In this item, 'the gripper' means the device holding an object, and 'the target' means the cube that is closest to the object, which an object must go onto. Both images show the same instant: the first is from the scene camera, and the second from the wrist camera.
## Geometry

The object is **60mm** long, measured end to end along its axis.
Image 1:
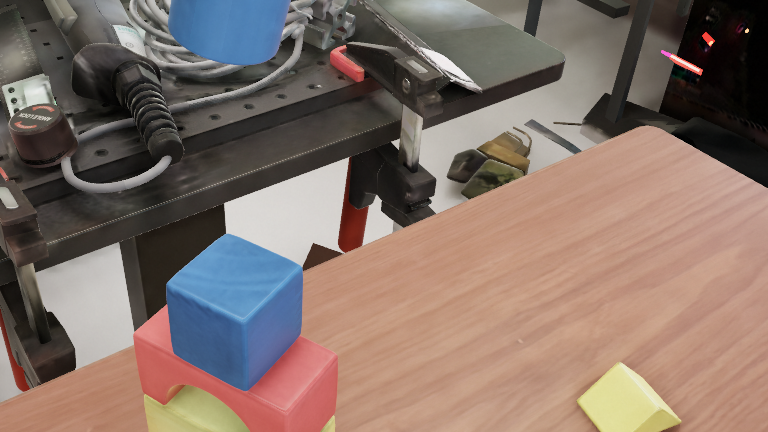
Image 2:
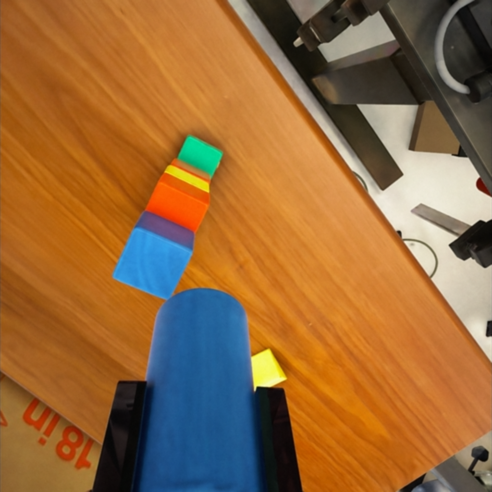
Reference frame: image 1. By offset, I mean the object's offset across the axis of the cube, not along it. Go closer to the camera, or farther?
Closer.
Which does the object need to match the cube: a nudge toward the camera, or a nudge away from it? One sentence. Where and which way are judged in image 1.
It needs a nudge toward the camera.
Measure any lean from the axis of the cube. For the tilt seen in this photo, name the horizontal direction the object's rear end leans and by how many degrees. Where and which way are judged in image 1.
Right, 12°
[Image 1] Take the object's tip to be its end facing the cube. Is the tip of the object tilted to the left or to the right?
The tip is tilted to the left.
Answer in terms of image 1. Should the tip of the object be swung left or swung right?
It should be swung right.
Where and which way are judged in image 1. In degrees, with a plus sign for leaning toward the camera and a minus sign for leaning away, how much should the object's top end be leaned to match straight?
-3°
